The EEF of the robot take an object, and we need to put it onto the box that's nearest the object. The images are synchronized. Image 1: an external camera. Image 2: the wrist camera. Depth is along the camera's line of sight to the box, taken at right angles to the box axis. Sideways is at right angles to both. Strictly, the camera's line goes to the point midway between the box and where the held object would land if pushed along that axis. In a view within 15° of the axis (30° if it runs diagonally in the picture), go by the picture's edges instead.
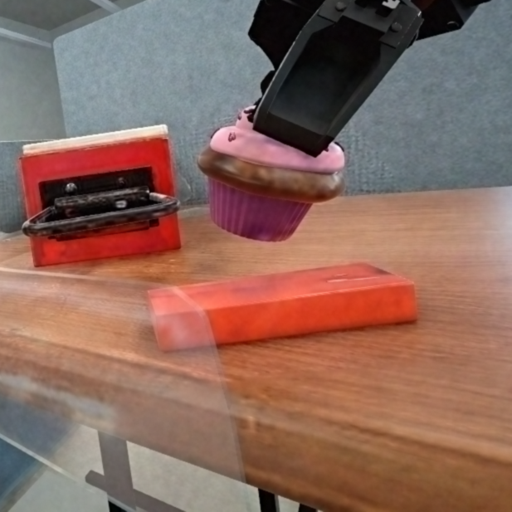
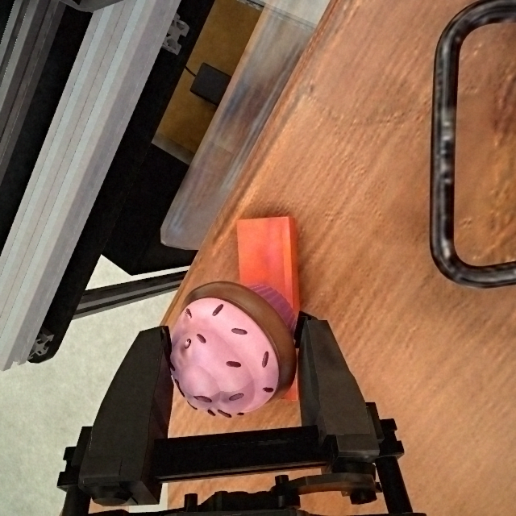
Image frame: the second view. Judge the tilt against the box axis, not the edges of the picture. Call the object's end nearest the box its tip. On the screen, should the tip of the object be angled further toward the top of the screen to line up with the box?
No
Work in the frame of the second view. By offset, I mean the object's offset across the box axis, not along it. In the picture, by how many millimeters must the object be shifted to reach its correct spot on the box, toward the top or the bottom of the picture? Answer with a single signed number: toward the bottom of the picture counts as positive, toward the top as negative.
+2 mm
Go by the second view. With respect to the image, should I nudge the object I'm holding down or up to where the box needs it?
down
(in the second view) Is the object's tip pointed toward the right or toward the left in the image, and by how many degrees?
Toward the right, 13°
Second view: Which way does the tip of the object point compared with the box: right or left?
Right
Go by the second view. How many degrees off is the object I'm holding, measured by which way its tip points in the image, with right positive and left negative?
13°
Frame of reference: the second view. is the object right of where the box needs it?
yes
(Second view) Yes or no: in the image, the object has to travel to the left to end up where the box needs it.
Yes
